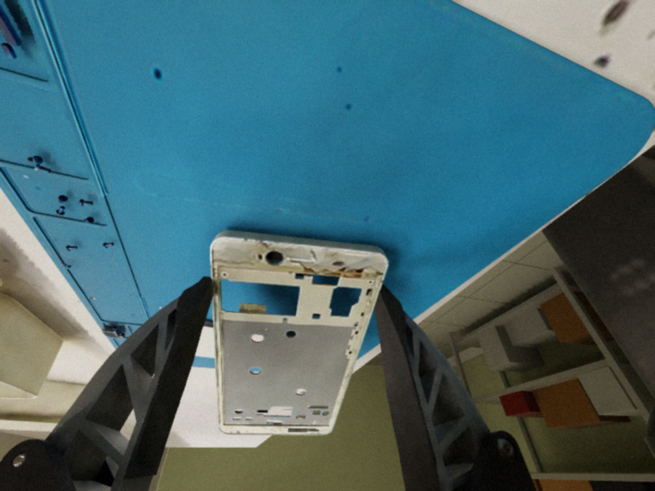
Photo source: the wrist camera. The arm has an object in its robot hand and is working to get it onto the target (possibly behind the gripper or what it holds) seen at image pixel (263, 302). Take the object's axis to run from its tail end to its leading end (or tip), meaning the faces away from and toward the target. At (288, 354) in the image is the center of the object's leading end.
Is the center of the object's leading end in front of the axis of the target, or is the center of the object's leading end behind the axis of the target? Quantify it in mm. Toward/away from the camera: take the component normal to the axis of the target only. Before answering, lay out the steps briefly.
Leading end at (288, 354), target at (263, 302)
Gap along the axis ≈ 29.0 mm
Pushed straight on, it lands at (291, 306)
Its miss has a component of 1.3 px away from the viewer
Scale that way ≈ 0.76 px/mm
Offset = 1.3 / 0.76 = 1.7 mm
So: behind, 1.7 mm
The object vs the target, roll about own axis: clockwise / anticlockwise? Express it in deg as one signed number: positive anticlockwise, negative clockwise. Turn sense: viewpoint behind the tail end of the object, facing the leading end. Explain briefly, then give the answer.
Across its leading end, its midline runs from (217, 350) to (353, 357)
Matched to the target, that would run from (218, 343) to (350, 363)
So it's rolled about 9° anticlockwise
So: 9
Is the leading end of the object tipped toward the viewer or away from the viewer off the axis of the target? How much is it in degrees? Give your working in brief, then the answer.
If it were straight, the object would be seen about 72° from end-on
It's seen about 52° from end-on
Its tail end leans 72 - 52 = 20° toward the viewer, so its leading end points away from the viewer
So: away, 20 degrees
